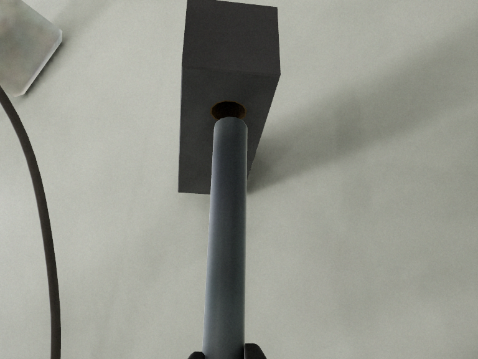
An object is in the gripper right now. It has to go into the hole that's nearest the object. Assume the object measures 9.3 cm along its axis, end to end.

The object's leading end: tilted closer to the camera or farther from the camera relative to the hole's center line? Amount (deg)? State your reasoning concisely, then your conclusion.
Leading end at (230, 124)
50 mm back along its center line: (225, 293)
If it were straight, that would be at (227, 292)
The difference has a component of 0.7 px farther from the camera
At about 1.03 px/mm, that's 0.7 / 1.03 = 0.7 mm
Its tail end leans asin(0.7 / 50) = 1° that way, so its leading end points closer to the camera
So: 1° closer
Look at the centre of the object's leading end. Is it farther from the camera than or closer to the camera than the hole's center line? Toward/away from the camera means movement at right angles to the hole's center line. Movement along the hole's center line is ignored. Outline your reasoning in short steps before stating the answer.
Leading end at (230, 124), hole at (228, 112)
Gap along the axis ≈ 6.2 mm
Pushed straight in, it lands at (231, 107)
Its miss has a component of 4.5 px closer to the camera
Scale that way ≈ 2.0 px/mm
Offset = 4.5 / 2.0 = 2.2 mm
So: closer
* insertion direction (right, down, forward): [0.01, -0.88, 0.47]
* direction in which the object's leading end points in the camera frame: [0.02, -0.89, 0.46]
